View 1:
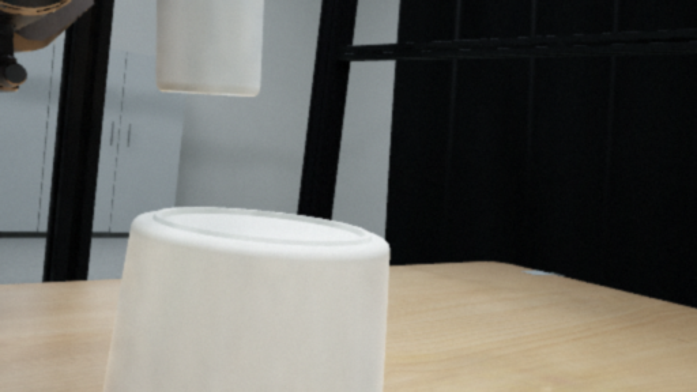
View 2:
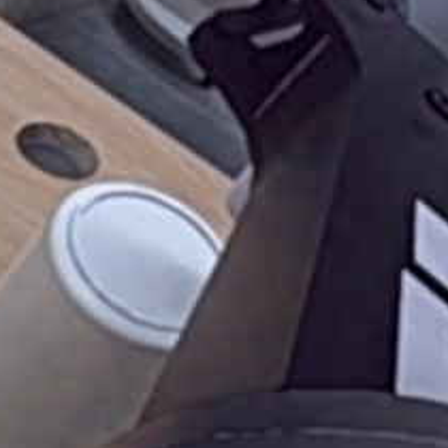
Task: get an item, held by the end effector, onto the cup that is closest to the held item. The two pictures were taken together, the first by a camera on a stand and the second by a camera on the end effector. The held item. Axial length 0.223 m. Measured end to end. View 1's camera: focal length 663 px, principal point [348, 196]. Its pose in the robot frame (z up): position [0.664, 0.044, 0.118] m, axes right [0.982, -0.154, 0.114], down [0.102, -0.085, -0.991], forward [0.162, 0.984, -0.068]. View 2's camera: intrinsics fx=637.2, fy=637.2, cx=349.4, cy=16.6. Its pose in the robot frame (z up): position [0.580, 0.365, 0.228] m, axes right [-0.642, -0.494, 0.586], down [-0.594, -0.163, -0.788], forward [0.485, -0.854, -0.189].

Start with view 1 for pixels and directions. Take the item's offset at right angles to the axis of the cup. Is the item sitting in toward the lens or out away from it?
in
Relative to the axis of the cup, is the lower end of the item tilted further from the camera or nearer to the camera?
Further
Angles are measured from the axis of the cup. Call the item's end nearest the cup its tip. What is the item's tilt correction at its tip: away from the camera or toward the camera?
The tip needs 4° toward the camera.
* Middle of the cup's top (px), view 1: [264, 228]
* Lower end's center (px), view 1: [208, 94]
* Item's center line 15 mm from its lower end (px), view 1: [210, 29]
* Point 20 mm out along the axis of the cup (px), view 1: [272, 150]
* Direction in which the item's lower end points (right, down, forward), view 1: [-0.06, 0.99, 0.14]
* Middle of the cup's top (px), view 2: [153, 255]
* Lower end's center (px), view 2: [255, 219]
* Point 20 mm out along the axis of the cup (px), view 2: [188, 208]
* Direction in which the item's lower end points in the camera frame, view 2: [-0.66, 0.73, 0.16]
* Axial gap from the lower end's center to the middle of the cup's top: 32 mm
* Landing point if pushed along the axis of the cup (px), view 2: [198, 294]
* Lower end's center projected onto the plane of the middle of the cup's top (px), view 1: [195, 225]
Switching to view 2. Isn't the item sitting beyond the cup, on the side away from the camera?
No
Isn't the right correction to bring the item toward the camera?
No
